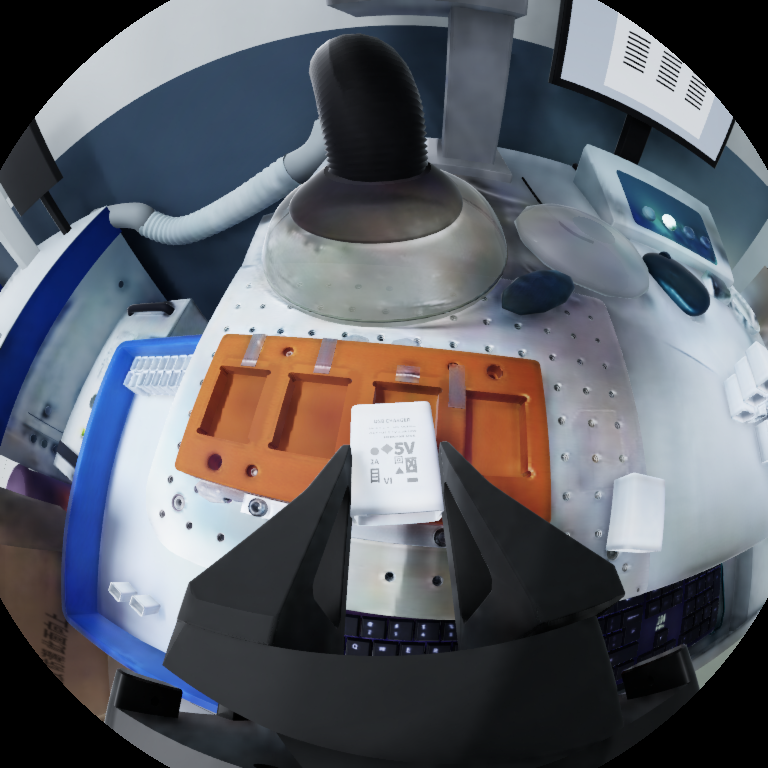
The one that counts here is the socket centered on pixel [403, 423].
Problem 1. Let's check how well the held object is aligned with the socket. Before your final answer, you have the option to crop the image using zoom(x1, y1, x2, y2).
zoom(270, 330, 580, 640)
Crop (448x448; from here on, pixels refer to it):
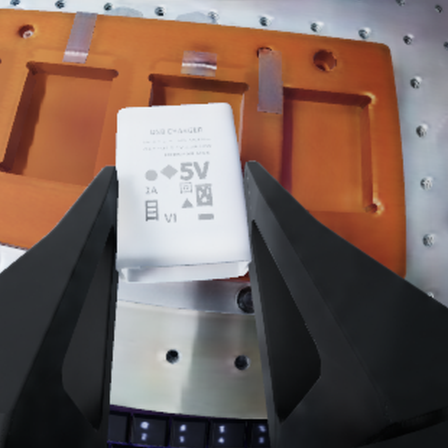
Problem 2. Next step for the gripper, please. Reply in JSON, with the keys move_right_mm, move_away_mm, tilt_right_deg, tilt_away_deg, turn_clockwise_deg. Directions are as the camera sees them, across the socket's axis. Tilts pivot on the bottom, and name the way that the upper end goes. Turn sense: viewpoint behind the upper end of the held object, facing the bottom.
{"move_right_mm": 2.7, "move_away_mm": 29.2, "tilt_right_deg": 0, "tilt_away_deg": -8, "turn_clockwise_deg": 10}
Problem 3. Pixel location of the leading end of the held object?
[179, 207]
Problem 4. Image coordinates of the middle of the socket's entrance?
[192, 135]
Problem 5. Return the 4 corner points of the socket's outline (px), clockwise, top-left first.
[148, 72], [249, 82], [241, 205], [128, 193]
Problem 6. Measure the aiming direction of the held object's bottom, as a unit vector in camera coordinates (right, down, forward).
[0.02, 0.59, 0.81]
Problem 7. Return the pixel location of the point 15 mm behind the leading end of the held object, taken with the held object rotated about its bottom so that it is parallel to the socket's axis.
[179, 196]
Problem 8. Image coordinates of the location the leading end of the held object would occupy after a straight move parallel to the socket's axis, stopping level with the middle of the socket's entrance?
[178, 215]
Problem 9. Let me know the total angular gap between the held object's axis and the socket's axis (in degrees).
7.6
